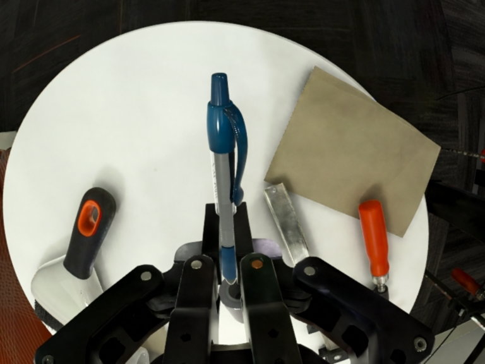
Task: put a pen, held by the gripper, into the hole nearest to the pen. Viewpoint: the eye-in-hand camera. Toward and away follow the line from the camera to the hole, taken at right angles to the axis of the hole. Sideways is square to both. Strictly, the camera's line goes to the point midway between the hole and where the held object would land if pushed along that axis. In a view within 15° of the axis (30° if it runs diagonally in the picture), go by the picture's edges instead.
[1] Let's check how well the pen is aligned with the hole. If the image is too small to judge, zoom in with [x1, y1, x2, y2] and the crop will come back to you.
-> [180, 230, 280, 330]
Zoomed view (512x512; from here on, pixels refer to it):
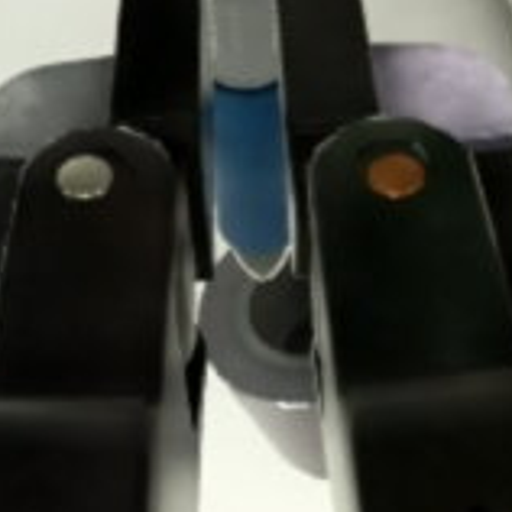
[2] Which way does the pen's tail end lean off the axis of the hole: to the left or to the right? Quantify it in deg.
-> Right, 11°
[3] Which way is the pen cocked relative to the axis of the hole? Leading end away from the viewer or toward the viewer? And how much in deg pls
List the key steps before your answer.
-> Leading end at [263, 267]
50 mm back along its center line: [250, 74]
If it were straight, that would be at [146, 54]
The difference has a component of 55.3 px toward the viewer
At about 6.51 px/mm, that's 55.3 / 6.51 = 8.5 mm
Its tail end leans asin(8.5 / 50) = 10° that way, so its leading end points away from the viewer
Final answer: Away, 10°
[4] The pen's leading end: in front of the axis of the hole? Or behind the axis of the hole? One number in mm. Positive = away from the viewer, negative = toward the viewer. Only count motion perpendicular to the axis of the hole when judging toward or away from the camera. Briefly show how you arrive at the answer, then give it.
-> Leading end at [263, 267], hole at [305, 303]
Gap along the axis ≈ 8.1 mm
Pushed straight in, it lands at [277, 293]
Its miss has a component of 21.2 px away from the viewer
Scale that way ≈ 5.69 px/mm
Offset = 21.2 / 5.69 = 3.7 mm
Final answer: 3.7
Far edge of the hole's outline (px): [281, 260]
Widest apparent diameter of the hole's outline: 119 px
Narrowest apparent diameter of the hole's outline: 99 px
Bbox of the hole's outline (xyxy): [248, 252, 363, 355]
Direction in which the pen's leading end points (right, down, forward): [-0.01, 0.76, 0.66]
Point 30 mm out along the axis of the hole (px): [248, 196]
